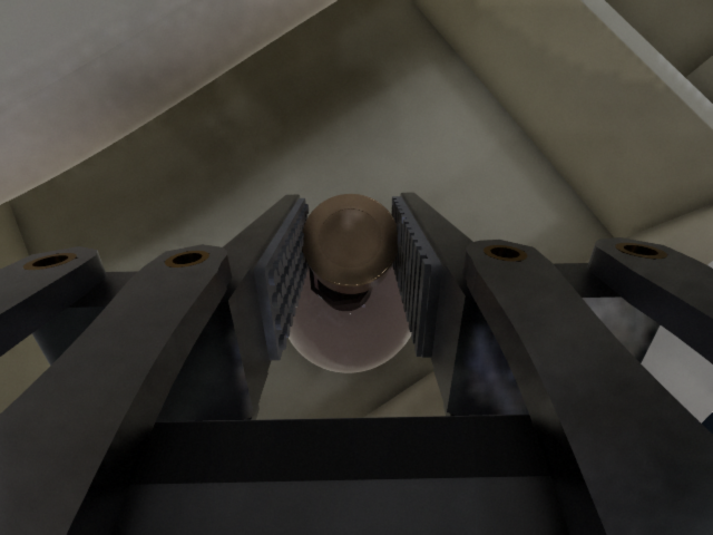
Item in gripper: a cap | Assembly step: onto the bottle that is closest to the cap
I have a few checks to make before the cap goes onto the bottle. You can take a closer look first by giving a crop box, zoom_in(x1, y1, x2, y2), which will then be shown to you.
zoom_in(220, 140, 410, 330)
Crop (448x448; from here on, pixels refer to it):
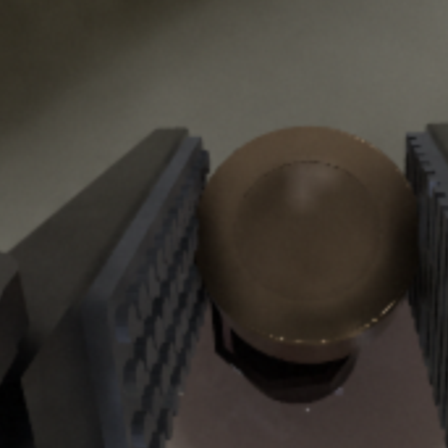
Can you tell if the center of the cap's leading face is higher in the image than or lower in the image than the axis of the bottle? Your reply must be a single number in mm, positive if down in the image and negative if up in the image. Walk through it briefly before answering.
Leading end at [309, 263], bottle at [288, 310]
Gap along the axis ≈ 1.9 mm
Pushed straight on, it lands at [310, 266]
Its miss has a component of 43.8 px up in the image
Scale that way ≈ 6.69 px/mm
Offset = 43.8 / 6.69 = 6.5 mm
Answer: -6.5
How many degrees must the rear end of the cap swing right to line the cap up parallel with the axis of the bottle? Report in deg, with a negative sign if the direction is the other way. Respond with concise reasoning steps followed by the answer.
Leading end at [309, 263]
10 mm back along its center line: [308, 241]
If it were straight, that would be at [306, 242]
The difference has a component of 1.5 px right
At about 7.62 px/mm, that's 1.5 / 7.62 = 0.2 mm
Its rear end leans asin(0.2 / 10) = 1° that way, so its leading end points left
Answer: -1
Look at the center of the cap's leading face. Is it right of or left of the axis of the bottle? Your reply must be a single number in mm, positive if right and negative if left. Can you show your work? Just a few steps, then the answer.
Leading end at [309, 263], bottle at [288, 310]
Gap along the axis ≈ 1.9 mm
Pushed straight on, it lands at [310, 266]
Its miss has a component of 22.0 px right
Scale that way ≈ 6.85 px/mm
Offset = 22.0 / 6.85 = 3.2 mm
Answer: 3.2
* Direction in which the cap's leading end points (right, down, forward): [0.00, 0.24, 0.97]
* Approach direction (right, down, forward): [0.02, 0.23, 0.97]
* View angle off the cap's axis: 17°
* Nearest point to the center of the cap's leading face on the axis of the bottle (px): [287, 308]
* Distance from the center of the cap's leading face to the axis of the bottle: 7.3 mm
